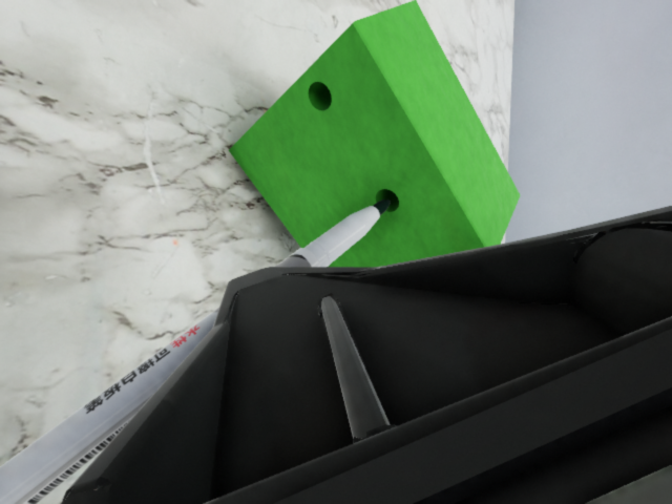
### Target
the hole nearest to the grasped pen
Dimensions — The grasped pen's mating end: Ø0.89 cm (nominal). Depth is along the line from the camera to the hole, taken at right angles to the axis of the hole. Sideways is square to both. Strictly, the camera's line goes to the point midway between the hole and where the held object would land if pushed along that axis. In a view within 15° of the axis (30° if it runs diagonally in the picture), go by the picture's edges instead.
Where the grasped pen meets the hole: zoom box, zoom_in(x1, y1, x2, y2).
zoom_in(320, 140, 430, 250)
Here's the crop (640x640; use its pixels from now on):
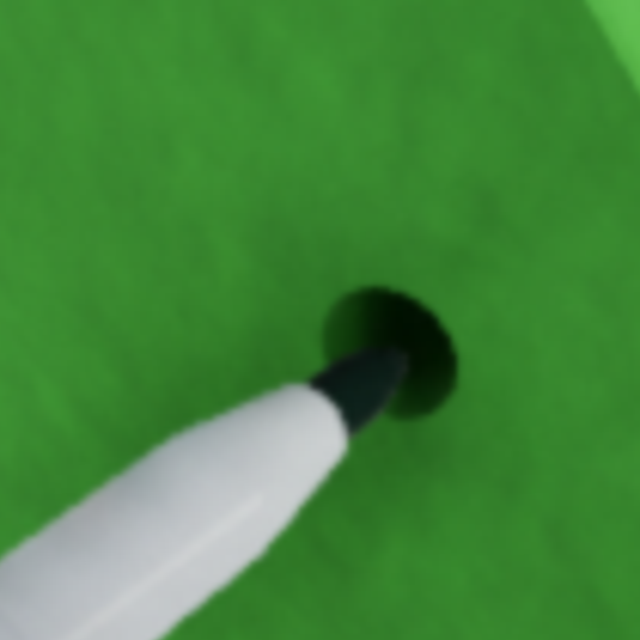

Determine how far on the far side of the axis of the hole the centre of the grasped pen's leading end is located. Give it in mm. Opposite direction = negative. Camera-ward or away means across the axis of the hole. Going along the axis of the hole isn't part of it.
-4.0

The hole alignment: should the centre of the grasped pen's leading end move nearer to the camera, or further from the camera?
Further

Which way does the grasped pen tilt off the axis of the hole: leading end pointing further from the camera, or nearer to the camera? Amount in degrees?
Nearer, 9.1°

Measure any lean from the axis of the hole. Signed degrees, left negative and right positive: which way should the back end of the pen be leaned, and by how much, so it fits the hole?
+8.5°

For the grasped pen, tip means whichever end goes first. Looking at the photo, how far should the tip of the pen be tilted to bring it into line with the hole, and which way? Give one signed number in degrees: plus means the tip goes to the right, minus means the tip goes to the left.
-8.5°

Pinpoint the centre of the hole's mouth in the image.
(388, 354)

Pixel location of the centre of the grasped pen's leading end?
(399, 355)

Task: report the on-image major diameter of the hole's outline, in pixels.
148 px

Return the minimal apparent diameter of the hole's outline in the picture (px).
117 px

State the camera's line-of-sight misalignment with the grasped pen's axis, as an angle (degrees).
48.7°

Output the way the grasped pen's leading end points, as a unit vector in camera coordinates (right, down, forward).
[0.68, -0.54, 0.50]

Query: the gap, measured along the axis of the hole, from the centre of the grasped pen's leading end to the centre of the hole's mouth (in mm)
4.3 mm

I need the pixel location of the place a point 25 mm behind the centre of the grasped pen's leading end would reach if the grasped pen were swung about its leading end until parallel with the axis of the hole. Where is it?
(207, 573)

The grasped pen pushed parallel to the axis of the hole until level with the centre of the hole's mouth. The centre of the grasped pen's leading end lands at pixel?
(427, 323)
